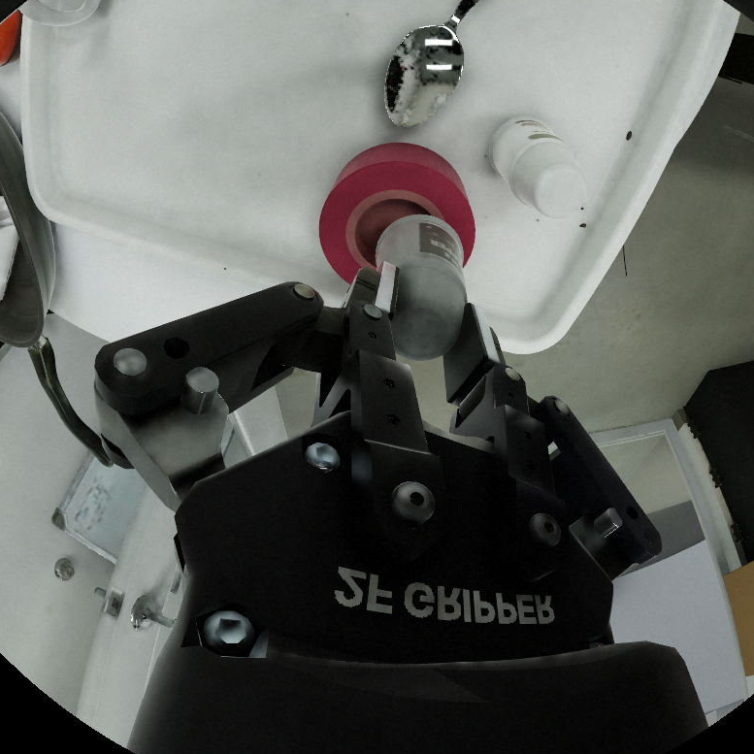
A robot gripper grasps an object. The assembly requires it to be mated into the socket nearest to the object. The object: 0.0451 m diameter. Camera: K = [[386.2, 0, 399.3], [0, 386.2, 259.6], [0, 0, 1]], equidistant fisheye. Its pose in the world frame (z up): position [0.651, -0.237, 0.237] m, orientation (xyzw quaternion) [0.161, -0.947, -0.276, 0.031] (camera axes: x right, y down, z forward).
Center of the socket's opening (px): (396, 237)
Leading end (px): (419, 256)
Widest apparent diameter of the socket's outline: 84 px
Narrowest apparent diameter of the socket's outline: 73 px
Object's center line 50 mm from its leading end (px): (420, 302)
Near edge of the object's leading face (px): (421, 213)
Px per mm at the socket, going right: 1.8
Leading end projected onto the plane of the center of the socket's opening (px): (419, 240)
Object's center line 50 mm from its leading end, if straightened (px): (420, 320)
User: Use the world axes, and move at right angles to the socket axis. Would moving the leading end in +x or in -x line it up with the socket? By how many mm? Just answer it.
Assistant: +x, 12.3 mm
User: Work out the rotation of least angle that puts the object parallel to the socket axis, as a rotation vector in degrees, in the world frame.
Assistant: [-9, -4, 0]
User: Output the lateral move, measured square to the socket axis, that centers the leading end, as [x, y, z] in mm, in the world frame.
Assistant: [12.3, 2.5, 0.0]
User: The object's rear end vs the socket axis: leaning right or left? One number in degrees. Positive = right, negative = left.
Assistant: -1
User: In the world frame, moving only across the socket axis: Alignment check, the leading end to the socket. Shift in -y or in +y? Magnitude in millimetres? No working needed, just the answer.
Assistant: +y, 2.5 mm
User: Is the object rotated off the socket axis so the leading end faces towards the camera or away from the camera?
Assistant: Away
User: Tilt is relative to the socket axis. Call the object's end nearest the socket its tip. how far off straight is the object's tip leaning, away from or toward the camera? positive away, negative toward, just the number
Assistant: +10°
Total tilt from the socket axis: 10 degrees
